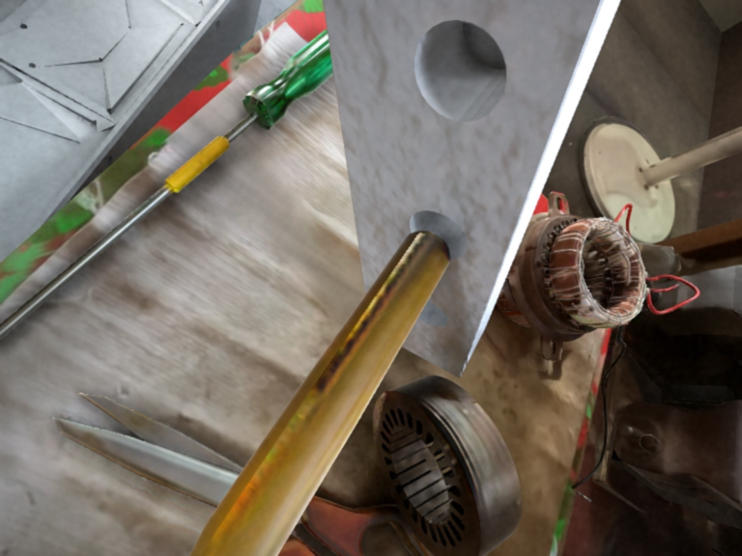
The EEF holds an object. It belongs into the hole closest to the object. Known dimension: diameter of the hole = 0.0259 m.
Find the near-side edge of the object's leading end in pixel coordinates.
[438, 234]
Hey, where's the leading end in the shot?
[430, 245]
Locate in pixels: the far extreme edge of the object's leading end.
[423, 256]
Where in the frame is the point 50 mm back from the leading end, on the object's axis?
[366, 341]
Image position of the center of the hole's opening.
[437, 235]
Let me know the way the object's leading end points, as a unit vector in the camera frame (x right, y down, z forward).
[0.53, -0.72, 0.44]
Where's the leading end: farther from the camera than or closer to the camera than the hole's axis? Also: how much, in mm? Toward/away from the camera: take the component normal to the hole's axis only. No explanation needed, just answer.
Farther, 5 mm
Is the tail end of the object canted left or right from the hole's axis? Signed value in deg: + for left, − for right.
0
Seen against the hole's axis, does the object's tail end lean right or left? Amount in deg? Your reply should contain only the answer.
0°
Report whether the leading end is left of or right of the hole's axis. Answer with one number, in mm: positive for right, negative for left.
0
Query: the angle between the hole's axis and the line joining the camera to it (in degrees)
53°
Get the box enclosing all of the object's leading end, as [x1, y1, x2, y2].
[410, 228, 452, 261]
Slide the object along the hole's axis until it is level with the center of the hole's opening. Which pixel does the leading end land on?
[433, 242]
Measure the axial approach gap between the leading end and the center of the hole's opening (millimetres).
2 mm
